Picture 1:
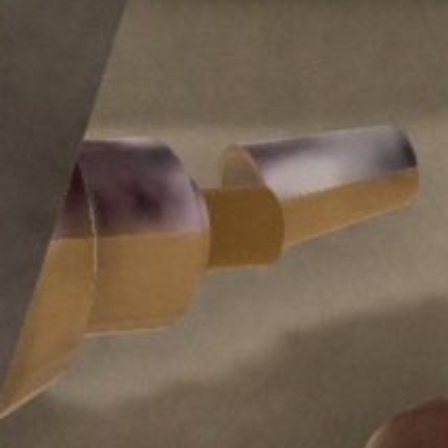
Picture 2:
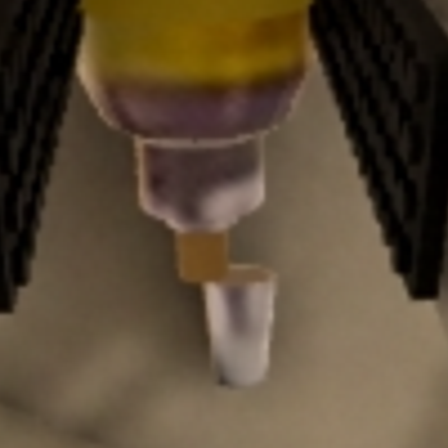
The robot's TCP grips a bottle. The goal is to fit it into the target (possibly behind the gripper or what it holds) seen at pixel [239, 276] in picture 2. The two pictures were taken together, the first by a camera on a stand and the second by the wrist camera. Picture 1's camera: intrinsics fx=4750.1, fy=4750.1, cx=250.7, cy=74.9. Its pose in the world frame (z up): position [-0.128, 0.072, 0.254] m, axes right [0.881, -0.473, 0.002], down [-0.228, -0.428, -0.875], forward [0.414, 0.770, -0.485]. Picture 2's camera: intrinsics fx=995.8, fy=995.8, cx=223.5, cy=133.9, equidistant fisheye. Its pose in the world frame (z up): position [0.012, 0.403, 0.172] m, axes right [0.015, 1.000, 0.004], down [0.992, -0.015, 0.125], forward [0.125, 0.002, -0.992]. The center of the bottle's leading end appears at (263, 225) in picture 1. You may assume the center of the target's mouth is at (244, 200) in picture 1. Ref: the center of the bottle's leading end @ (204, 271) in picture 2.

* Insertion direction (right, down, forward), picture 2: [0.01, 0.99, 0.16]
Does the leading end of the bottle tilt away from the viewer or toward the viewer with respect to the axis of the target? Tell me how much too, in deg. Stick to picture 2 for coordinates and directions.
Away, 10 degrees
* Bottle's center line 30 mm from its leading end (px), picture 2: (197, 74)
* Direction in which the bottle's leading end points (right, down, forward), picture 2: [0.02, 0.94, 0.33]
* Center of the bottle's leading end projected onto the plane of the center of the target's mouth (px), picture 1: (271, 223)
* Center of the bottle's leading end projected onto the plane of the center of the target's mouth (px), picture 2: (204, 277)
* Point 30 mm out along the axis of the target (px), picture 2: (236, 72)
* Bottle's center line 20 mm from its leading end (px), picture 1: (71, 239)
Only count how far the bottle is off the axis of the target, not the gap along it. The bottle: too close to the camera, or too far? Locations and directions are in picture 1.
Too close
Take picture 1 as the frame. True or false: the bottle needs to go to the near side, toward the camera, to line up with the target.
False
